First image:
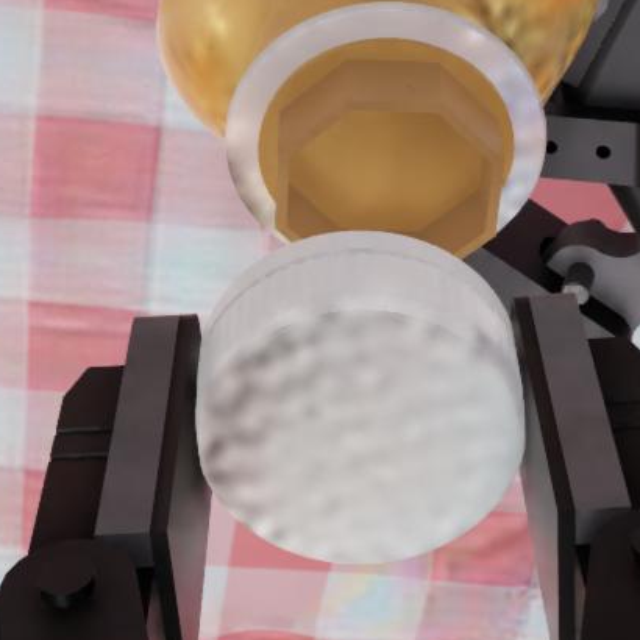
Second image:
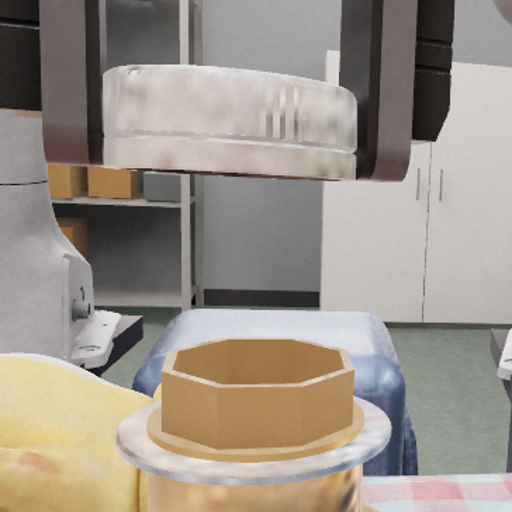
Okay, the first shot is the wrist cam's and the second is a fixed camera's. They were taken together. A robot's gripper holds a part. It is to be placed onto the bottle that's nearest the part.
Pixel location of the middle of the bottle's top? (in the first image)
(388, 196)

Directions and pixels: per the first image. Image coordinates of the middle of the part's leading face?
(358, 365)

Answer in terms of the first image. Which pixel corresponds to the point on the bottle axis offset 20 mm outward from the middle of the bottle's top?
(393, 298)

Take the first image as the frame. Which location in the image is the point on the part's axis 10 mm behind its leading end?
(360, 421)

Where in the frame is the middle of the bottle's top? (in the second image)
(260, 359)

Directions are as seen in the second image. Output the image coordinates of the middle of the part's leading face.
(233, 174)

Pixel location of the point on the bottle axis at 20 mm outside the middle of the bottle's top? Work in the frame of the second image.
(262, 235)

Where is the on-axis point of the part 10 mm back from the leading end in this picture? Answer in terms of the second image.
(234, 106)

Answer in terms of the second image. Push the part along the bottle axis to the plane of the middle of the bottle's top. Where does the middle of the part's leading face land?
(232, 363)

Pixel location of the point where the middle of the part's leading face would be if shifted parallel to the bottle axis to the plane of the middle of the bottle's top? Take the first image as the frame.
(354, 208)

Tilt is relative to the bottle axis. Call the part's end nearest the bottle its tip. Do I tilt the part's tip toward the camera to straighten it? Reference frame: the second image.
No.

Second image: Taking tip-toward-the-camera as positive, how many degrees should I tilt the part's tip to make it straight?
-5.6 degrees

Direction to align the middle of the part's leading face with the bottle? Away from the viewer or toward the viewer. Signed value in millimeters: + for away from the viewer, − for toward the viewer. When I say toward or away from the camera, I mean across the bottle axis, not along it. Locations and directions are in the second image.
+2

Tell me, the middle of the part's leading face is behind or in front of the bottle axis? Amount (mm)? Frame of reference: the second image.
2 mm in front

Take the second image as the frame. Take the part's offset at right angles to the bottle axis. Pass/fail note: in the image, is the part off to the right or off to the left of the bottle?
Off to the left

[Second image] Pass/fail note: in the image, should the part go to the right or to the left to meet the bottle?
To the right

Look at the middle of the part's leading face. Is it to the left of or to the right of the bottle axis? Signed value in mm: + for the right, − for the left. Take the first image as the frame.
-4

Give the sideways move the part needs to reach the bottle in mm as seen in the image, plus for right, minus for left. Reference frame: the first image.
+4 mm
